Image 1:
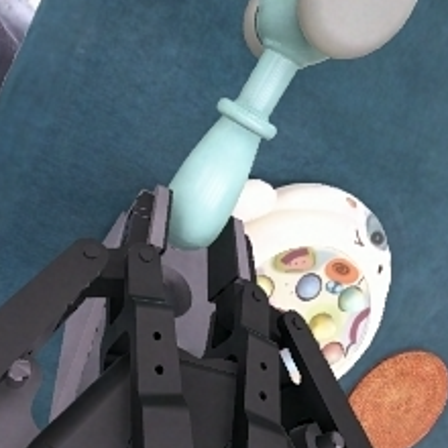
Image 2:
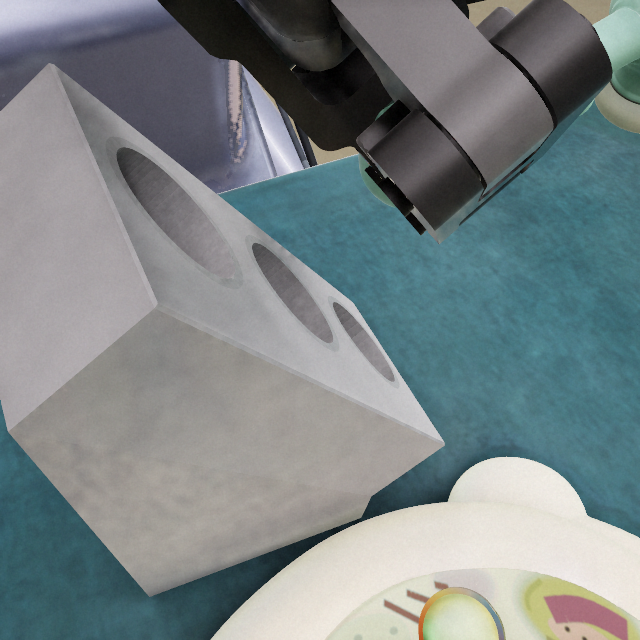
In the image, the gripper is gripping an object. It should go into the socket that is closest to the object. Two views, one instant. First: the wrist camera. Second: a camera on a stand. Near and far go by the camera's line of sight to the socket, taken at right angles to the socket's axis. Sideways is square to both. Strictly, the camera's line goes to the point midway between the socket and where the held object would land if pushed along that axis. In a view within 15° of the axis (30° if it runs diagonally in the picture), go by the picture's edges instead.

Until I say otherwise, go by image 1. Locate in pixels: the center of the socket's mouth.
(165, 289)
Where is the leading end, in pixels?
(174, 245)
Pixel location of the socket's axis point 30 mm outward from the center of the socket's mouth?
(193, 260)
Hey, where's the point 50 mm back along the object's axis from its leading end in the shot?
(227, 153)
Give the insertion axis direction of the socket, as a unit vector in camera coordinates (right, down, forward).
[-0.49, 0.60, 0.64]
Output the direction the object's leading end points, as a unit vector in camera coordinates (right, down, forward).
[-0.47, 0.81, 0.36]
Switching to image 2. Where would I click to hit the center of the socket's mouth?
(293, 292)
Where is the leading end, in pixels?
(365, 182)
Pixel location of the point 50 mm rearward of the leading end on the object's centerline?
(514, 100)
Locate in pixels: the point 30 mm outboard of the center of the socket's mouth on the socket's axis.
(378, 224)
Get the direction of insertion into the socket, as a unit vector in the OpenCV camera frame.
[-0.77, 0.60, 0.20]
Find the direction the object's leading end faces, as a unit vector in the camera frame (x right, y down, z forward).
[-0.86, 0.49, -0.11]
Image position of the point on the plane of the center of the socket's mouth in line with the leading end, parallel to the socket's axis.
(272, 258)
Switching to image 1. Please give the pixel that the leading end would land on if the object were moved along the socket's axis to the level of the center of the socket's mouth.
(144, 280)
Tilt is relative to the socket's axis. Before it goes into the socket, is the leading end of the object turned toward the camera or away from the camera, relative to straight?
toward
